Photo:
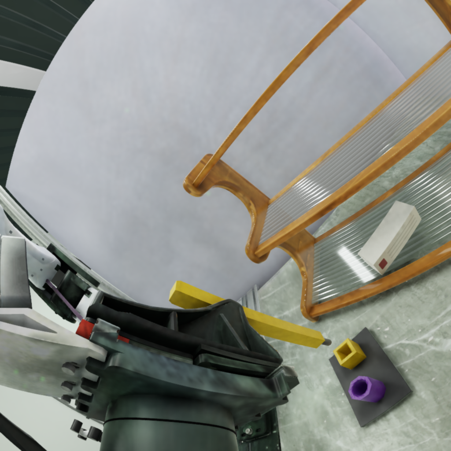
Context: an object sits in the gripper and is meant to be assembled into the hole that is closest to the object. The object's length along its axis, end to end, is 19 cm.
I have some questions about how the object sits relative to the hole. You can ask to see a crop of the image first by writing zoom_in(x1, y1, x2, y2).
zoom_in(290, 300, 390, 400)
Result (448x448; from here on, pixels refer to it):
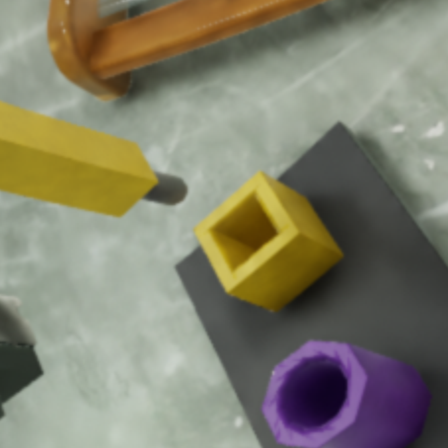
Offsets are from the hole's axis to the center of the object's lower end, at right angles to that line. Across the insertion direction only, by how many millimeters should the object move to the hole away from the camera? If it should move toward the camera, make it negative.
-4.4 mm
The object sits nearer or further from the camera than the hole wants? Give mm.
Further, 4.4 mm.
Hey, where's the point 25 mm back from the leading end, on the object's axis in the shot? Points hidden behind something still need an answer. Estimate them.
[121, 178]
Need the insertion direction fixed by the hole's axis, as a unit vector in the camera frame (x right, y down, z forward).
[0.79, 0.58, 0.21]
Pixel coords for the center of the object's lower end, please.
[179, 192]
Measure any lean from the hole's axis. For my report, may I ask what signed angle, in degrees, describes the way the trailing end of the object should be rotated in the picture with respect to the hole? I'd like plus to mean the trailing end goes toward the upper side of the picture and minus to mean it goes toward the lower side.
+8°
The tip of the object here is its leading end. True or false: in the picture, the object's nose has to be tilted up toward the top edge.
False
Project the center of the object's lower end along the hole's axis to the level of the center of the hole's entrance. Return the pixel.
[235, 221]
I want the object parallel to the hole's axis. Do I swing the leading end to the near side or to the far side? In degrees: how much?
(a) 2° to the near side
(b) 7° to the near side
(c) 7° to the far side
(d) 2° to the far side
a
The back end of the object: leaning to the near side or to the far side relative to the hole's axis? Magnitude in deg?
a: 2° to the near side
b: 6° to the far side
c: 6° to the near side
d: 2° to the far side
a
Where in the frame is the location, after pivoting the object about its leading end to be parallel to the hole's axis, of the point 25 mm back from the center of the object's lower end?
[126, 163]
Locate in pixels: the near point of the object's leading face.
[188, 196]
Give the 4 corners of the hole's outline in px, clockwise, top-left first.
[209, 229], [254, 191], [279, 232], [232, 271]
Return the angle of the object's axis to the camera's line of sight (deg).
38°
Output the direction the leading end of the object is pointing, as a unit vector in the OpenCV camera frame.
[0.85, 0.45, 0.28]
